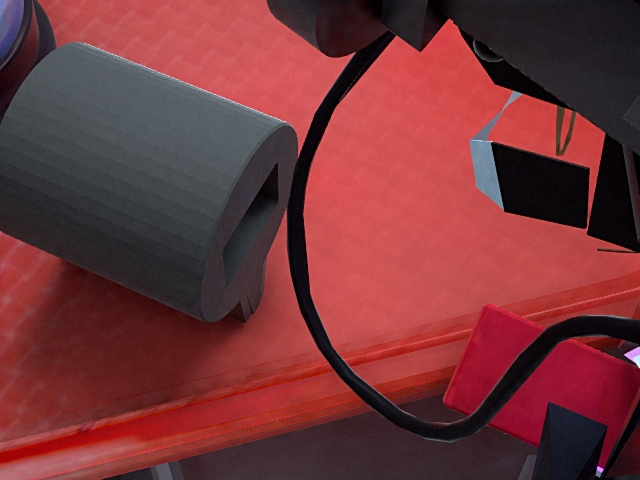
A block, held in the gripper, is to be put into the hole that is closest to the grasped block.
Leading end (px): [463, 353]
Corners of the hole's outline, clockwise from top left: [277, 160], [278, 201], [226, 288], [222, 250]
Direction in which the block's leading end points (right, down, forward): [-0.91, -0.39, 0.11]
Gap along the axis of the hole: 56.8 mm

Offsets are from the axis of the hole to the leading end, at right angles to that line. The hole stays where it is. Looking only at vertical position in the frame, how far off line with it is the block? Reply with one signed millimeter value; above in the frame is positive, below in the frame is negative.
-8.4 mm

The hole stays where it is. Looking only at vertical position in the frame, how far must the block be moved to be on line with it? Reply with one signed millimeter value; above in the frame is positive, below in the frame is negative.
+8.4 mm

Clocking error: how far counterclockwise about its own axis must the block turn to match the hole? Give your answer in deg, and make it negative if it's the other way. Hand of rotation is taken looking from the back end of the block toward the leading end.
-28.1

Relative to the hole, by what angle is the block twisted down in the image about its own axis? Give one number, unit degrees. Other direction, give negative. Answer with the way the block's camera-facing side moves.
28.1

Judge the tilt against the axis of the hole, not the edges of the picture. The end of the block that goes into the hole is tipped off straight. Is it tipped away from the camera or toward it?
toward

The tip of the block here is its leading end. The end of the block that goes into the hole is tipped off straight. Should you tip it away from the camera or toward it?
away

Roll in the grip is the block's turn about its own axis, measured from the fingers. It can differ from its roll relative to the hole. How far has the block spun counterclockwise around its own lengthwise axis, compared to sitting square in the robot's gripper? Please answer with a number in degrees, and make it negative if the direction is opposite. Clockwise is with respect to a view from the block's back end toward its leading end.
9.3
